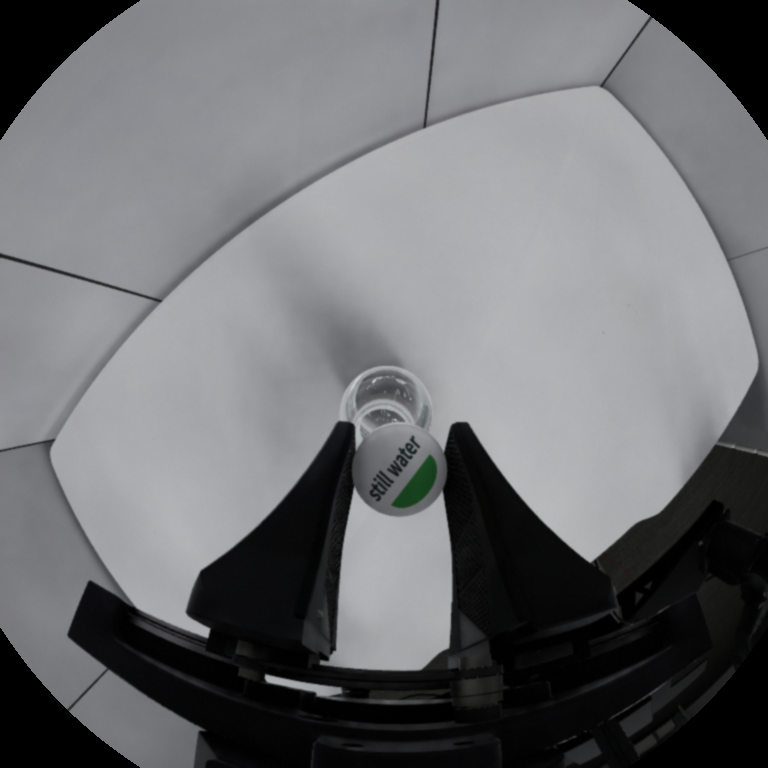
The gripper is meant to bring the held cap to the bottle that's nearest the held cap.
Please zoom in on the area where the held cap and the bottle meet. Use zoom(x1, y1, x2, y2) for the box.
zoom(330, 400, 520, 590)
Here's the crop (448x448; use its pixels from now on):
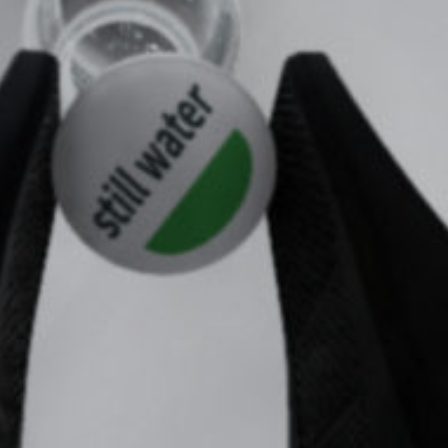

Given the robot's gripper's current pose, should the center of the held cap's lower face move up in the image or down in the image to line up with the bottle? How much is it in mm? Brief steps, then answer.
Leading end at [162, 155], bottle at [123, 86]
Gap along the axis ≈ 14.1 mm
Pushed straight on, it lands at [161, 131]
Its miss has a component of 44.8 px down in the image
Scale that way ≈ 5.77 px/mm
Offset = 44.8 / 5.77 = 7.8 mm
So: 7.8 mm up

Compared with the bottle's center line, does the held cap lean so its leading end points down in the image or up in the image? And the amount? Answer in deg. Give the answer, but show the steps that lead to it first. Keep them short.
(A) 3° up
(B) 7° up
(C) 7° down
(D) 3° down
Leading end at [162, 155]
10 mm back along its center line: [164, 167]
If it were straight, that would be at [164, 176]
The difference has a component of 9.0 px up in the image
At about 6.87 px/mm, that's 9.0 / 6.87 = 1.3 mm
Its back end leans asin(1.3 / 10) = 7° that way, so its leading end points down in the image
So: C

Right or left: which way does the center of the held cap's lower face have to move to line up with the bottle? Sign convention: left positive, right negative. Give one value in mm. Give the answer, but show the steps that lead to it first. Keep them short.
Leading end at [162, 155], bottle at [123, 86]
Gap along the axis ≈ 14.1 mm
Pushed straight on, it lands at [161, 131]
Its miss has a component of 37.6 px right
Scale that way ≈ 5.97 px/mm
Offset = 37.6 / 5.97 = 6.3 mm
So: +6.3
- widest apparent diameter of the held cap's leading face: 208 px
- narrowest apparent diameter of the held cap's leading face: 202 px
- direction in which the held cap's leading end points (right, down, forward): [0.03, 0.10, 0.99]
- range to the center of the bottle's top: 12.4 cm
